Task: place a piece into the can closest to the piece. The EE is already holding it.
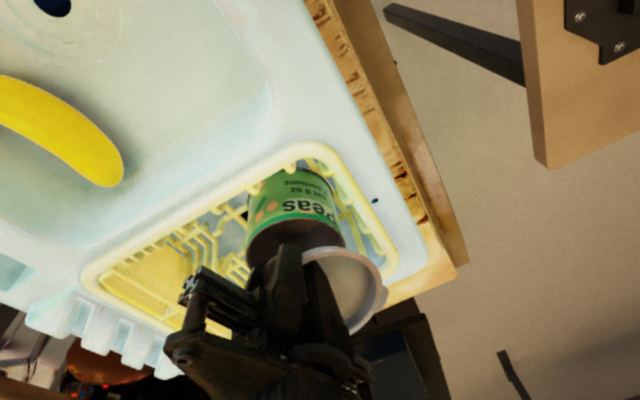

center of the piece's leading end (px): (322, 289)
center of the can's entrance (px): (296, 255)
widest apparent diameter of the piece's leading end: 102 px
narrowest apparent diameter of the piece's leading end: 78 px
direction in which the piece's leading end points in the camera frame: [-0.25, -0.40, 0.88]
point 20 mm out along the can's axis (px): (299, 281)
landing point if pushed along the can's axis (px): (316, 255)
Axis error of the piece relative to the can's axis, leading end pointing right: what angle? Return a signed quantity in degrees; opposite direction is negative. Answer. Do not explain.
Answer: -8
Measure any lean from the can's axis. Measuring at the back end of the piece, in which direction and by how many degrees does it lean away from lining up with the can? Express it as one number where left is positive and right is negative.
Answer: -8°
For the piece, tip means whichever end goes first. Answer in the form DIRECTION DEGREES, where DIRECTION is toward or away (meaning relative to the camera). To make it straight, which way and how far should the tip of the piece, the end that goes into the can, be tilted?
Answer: toward 12
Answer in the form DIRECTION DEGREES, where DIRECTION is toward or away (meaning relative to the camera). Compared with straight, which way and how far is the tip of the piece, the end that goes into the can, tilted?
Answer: away 12
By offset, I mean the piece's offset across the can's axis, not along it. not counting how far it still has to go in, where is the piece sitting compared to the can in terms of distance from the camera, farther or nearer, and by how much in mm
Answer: farther, 2 mm
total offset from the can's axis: 13 mm
